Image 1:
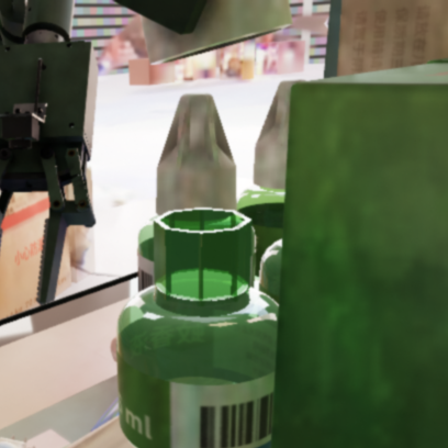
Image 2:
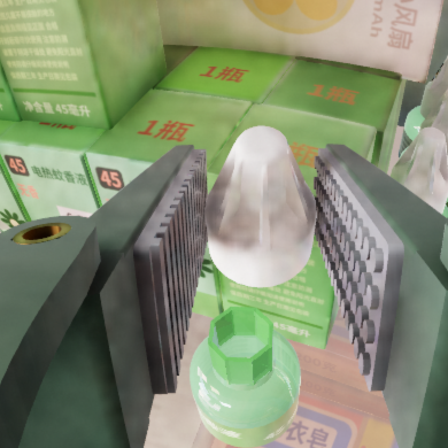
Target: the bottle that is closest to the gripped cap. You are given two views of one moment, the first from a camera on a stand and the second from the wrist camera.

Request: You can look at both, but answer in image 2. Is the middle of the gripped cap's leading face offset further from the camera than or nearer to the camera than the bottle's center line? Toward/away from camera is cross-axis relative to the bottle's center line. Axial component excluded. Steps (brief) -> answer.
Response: Image 2: leading end at (260, 240), bottle at (240, 333)
Image 1: leading end at (219, 46), bottle at (202, 219)
Let g be the gap along the axis, d the offset away from image 2's camera, and s the offset to the right in image 2
s ≈ 7.2 mm
In image 2 it looks 23.4 mm out along the axis: 0.53 g + 0.85 d - 0.04 s = 23.4
In image 1 it looks 33.0 mm out along the axis: 0.96 g - 0.07 d - 0.25 s = 33.0
Solving: g = 36.6 mm, d = 5.0 mm
Answer: further
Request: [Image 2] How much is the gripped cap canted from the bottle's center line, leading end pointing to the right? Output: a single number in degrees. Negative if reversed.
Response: -1
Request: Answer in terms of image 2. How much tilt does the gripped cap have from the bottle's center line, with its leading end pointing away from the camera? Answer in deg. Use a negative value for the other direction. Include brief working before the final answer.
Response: Leading end at (260, 240)
30 mm back along its center line: (261, 170)
If it were straight, that would be at (257, 148)
The difference has a component of 19.2 px nearer to the camera
At about 2.87 px/mm, that's 19.2 / 2.87 = 6.7 mm
Its back end leans asin(6.7 / 30) = 13° that way, so its leading end points further from the camera
Answer: +13
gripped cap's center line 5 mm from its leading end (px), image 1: (214, 19)
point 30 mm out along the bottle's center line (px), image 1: (203, 80)
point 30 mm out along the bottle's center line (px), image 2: (234, 273)
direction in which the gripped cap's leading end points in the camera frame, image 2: [-0.02, 0.32, 0.95]
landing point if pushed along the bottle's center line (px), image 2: (262, 318)
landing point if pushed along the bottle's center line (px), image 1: (216, 230)
